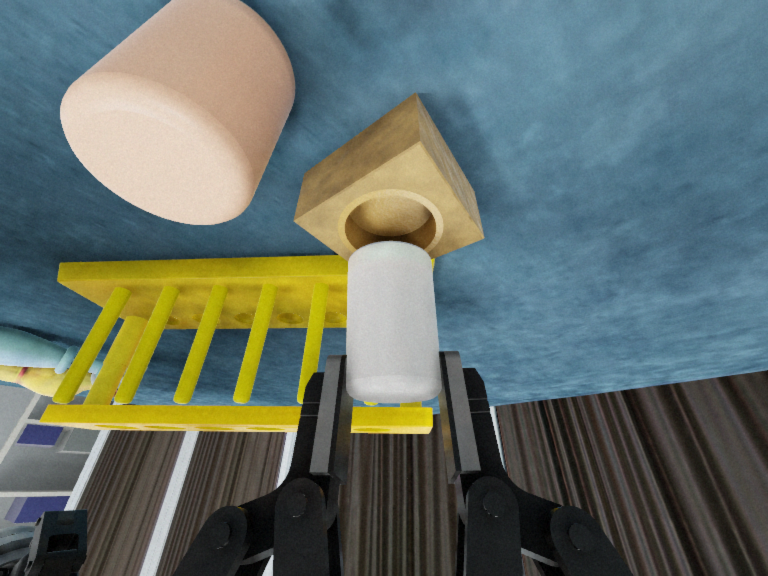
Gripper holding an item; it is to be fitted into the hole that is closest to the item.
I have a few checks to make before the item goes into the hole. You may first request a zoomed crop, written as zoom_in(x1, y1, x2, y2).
zoom_in(210, 120, 500, 410)
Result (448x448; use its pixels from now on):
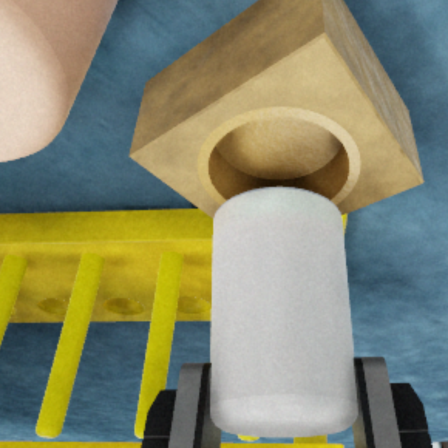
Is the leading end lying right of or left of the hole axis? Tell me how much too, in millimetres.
0 mm
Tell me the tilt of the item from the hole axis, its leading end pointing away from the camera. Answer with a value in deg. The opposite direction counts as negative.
-5
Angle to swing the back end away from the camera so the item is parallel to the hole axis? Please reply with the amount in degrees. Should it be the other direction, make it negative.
-5
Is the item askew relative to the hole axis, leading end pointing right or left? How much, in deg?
left, 1 degree
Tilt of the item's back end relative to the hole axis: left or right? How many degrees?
right, 1 degree
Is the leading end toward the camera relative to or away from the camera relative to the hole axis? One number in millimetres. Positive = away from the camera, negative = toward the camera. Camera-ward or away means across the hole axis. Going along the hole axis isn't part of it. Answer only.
15
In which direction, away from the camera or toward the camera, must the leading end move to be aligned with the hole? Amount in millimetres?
toward, 15 mm
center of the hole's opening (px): [278, 172]
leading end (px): [277, 224]
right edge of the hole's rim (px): [349, 172]
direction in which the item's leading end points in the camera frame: [-0.01, -0.89, 0.46]
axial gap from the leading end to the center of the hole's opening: 5 mm
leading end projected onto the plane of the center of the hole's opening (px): [277, 208]
